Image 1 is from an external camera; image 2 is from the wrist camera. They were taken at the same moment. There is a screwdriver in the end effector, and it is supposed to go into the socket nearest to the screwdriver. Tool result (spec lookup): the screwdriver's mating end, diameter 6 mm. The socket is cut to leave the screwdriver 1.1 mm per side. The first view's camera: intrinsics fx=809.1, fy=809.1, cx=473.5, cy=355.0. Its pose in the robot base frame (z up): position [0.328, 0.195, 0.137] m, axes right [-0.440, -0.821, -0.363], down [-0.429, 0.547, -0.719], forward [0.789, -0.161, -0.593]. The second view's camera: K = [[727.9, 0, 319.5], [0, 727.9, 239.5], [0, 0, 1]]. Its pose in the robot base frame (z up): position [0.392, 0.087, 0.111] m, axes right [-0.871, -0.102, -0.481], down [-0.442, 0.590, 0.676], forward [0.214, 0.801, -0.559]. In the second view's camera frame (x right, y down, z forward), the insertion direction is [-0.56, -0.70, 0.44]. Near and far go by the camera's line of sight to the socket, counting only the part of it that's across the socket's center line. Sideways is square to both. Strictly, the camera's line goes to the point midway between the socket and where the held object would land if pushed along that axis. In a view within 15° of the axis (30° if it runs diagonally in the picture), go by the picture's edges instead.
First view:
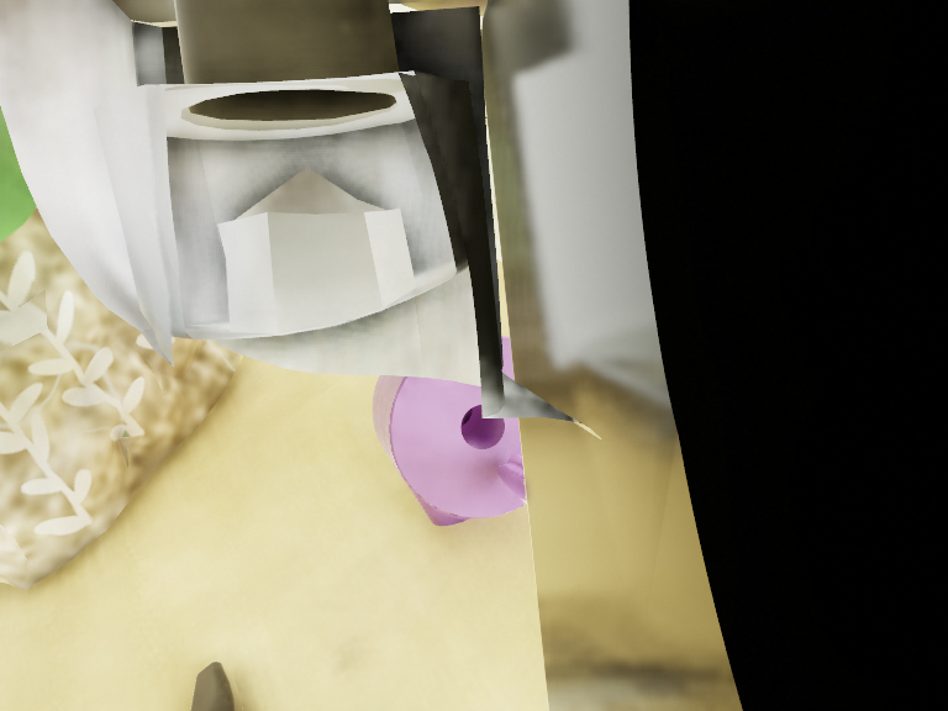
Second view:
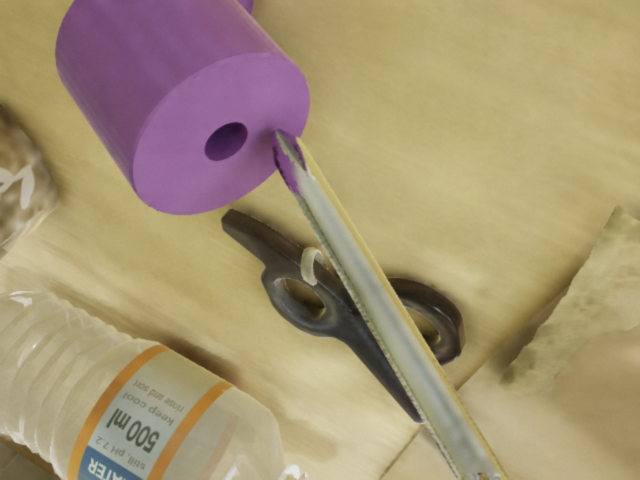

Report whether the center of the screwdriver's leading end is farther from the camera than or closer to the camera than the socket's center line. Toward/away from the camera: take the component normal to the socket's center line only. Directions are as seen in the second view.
farther

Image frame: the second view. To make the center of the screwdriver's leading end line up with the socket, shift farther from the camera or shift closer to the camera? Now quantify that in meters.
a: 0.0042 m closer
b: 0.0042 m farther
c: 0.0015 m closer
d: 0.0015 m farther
a

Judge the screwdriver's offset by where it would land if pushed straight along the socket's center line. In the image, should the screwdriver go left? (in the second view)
Yes

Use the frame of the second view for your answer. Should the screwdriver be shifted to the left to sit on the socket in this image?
Yes

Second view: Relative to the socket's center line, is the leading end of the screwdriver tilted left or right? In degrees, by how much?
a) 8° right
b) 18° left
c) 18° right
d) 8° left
a

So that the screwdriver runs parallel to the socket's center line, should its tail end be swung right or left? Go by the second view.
right

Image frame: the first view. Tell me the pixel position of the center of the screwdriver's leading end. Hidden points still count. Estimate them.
(509,467)

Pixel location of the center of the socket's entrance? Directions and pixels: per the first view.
(483,426)

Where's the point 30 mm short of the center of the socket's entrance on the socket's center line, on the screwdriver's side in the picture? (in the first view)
(531,456)

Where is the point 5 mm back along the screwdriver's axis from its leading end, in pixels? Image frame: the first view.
(514,471)

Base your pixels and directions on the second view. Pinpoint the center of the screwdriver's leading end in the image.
(276,133)

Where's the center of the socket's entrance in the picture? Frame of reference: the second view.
(226,141)

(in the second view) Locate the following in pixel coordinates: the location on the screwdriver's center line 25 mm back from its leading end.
(344,246)

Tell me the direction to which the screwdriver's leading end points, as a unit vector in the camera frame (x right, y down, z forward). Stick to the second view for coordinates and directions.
[-0.45, -0.77, 0.45]

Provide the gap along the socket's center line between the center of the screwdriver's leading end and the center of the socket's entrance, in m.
0.0022

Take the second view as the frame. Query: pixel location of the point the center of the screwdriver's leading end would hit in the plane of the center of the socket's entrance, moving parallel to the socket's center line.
(269,125)

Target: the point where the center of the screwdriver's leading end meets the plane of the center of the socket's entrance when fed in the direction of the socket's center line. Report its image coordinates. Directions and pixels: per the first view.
(506,465)

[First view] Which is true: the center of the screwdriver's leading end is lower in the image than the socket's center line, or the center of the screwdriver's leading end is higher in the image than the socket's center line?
lower

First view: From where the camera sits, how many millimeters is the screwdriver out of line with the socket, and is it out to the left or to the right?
4.5 mm, to the right

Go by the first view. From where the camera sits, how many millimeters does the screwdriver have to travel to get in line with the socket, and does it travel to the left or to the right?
4.5 mm, to the left
